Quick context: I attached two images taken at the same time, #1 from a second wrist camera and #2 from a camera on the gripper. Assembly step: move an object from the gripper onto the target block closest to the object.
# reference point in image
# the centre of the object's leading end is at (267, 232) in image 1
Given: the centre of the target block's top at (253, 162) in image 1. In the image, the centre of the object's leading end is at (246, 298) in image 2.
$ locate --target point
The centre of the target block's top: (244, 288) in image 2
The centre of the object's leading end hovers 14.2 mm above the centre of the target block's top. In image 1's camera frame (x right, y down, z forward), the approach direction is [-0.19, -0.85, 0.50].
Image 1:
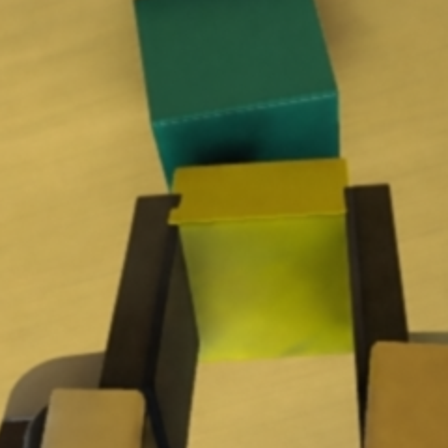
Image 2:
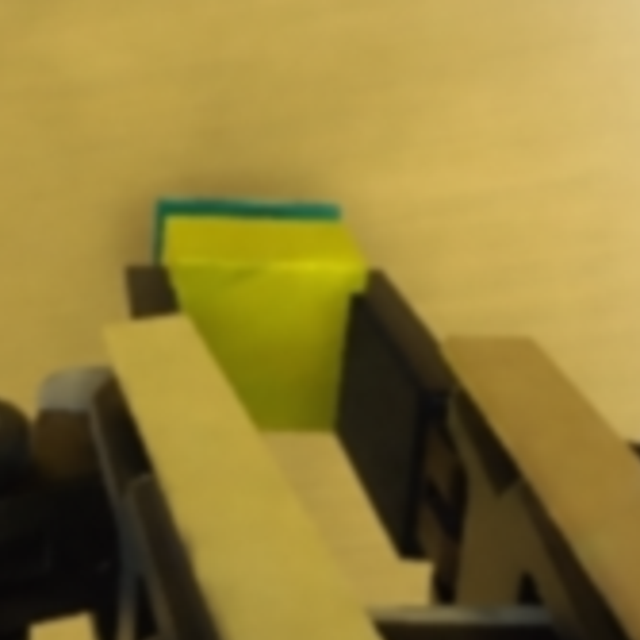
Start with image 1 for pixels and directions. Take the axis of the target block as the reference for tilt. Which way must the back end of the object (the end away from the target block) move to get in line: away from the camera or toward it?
Away from the camera

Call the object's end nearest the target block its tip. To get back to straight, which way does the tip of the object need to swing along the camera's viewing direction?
Toward the camera

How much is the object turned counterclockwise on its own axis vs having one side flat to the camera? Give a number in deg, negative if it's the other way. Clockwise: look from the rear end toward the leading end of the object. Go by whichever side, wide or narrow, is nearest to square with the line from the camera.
5

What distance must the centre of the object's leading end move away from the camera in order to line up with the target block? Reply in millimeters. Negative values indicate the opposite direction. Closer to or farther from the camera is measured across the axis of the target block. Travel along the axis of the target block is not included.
0.3

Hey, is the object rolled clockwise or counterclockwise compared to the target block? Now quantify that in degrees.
Clockwise, 1°

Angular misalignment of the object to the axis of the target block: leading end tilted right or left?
Right

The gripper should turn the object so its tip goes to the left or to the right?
So the tip goes to the left.

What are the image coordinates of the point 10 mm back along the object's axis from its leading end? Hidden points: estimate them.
(267, 271)

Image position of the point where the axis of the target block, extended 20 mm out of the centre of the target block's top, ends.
(273, 265)

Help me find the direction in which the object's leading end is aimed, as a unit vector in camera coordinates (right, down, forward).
[-0.02, -0.61, 0.79]

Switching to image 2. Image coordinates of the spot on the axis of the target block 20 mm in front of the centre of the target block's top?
(247, 299)

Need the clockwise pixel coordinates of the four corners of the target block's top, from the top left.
(155, 197), (342, 204), (337, 382), (149, 370)

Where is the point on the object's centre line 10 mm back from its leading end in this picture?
(256, 332)

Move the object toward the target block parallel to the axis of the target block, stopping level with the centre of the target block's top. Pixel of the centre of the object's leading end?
(244, 290)

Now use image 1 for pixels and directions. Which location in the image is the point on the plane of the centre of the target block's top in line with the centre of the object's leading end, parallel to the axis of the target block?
(253, 160)
